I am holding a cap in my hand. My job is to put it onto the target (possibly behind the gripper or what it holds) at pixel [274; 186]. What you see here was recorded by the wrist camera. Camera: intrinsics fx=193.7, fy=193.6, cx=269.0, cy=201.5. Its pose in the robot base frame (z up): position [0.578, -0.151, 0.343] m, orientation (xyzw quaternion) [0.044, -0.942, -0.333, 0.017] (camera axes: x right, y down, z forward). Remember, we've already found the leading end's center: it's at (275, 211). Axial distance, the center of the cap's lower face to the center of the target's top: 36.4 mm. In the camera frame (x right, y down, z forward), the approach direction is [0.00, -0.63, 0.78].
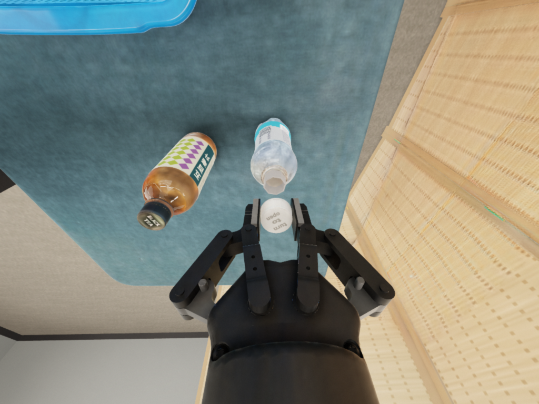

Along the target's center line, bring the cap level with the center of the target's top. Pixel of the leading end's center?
(274, 190)
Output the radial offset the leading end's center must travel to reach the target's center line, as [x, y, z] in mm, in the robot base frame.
[1.0, -5.5, 0.0]
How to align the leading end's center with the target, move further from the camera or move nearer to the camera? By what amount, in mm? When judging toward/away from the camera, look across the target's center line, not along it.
6 mm nearer
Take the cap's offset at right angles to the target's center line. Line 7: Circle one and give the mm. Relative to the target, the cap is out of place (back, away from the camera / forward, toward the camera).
Back, away from the camera, 6 mm
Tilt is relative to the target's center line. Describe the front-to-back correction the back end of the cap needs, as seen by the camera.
Leaning away from the camera
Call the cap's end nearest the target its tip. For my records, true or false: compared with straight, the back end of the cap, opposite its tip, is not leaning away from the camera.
True
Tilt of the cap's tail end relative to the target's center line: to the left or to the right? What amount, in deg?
1 degree right
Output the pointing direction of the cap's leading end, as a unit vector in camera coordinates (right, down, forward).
[-0.02, -0.49, 0.87]
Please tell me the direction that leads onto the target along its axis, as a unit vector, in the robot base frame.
[0.00, 0.00, -1.00]
